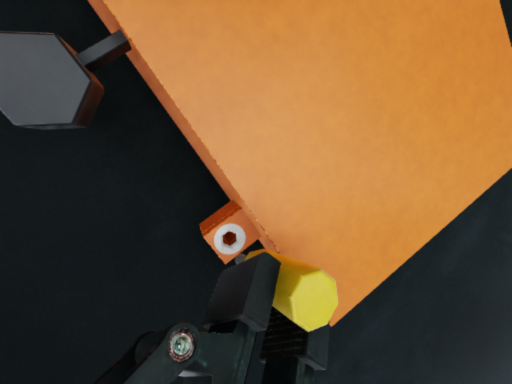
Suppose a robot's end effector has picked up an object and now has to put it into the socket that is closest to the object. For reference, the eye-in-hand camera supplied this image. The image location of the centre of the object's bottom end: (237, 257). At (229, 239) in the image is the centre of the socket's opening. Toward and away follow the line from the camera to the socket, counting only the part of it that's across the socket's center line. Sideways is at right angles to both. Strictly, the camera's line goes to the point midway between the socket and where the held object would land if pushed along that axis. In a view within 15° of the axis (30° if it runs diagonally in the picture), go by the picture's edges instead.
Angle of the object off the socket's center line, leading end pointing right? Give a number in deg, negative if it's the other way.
-12
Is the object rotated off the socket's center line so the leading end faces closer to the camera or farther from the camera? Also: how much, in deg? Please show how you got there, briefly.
Leading end at (237, 257)
50 mm back along its center line: (302, 293)
If it were straight, that would be at (281, 334)
The difference has a component of 17.6 px closer to the camera
At about 3.23 px/mm, that's 17.6 / 3.23 = 5.4 mm
Its tail end leans asin(5.4 / 50) = 6° that way, so its leading end points farther from the camera
So: 6 degrees farther
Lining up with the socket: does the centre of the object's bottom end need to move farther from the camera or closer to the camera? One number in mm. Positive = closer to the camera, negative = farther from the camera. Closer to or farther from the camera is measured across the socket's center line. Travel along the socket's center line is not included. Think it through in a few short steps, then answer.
Leading end at (237, 257), socket at (229, 239)
Gap along the axis ≈ 11.1 mm
Pushed straight in, it lands at (232, 248)
Its miss has a component of 9.3 px farther from the camera
Scale that way ≈ 1.97 px/mm
Offset = 9.3 / 1.97 = 4.7 mm
So: 4.7
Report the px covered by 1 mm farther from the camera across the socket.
2.0
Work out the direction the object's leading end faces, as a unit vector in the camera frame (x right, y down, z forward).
[-0.40, 0.04, 0.91]
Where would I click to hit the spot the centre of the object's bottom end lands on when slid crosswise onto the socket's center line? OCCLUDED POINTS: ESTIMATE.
(235, 247)
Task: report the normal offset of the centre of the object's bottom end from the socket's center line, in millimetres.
4.9
